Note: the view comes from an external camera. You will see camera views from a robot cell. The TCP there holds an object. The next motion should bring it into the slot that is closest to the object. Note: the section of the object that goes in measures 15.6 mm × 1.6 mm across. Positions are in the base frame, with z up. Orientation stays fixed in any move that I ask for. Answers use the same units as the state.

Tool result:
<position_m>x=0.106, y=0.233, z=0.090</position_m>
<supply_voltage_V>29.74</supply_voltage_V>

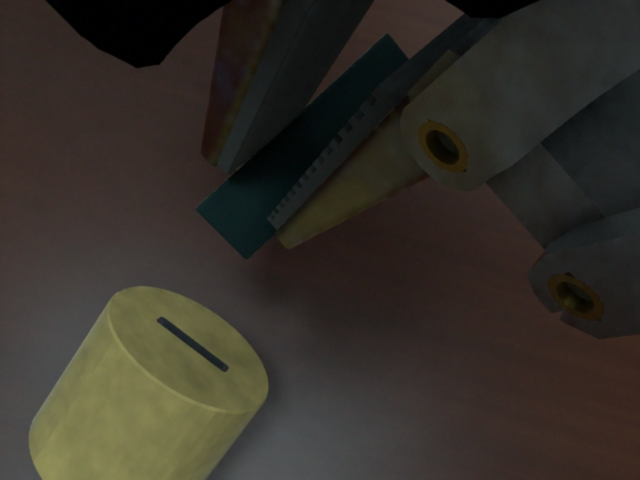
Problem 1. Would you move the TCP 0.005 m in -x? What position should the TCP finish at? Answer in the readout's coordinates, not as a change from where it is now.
x=0.101, y=0.233, z=0.090
